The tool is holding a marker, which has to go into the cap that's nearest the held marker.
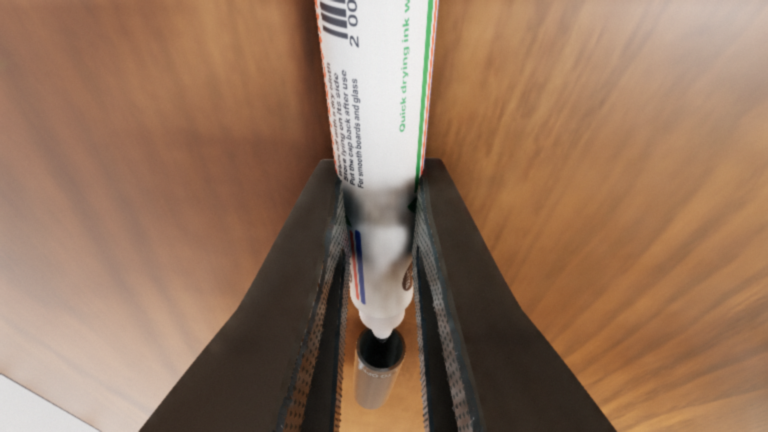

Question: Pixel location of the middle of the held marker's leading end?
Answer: (382, 339)

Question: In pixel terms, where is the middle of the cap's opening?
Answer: (381, 346)

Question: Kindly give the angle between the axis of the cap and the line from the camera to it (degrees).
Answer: 24.8°

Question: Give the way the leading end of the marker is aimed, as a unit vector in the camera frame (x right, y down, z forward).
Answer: [0.00, 0.69, 0.72]

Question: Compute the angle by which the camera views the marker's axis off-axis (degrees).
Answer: 26.0°

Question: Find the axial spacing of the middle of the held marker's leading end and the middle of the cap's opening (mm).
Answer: 1 mm

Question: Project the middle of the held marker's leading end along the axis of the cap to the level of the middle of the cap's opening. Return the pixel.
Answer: (381, 341)

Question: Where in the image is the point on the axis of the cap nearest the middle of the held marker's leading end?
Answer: (381, 344)

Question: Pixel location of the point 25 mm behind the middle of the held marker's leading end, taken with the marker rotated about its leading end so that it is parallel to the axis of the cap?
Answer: (392, 296)

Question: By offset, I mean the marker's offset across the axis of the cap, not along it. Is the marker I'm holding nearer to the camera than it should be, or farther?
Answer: It's farther than it should be.

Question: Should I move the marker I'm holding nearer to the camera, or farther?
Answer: I should move it nearer.

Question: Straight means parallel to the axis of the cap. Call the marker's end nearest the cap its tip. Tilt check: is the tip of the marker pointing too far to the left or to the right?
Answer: right

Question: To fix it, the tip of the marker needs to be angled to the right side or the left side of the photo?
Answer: It needs to be angled to the left side.
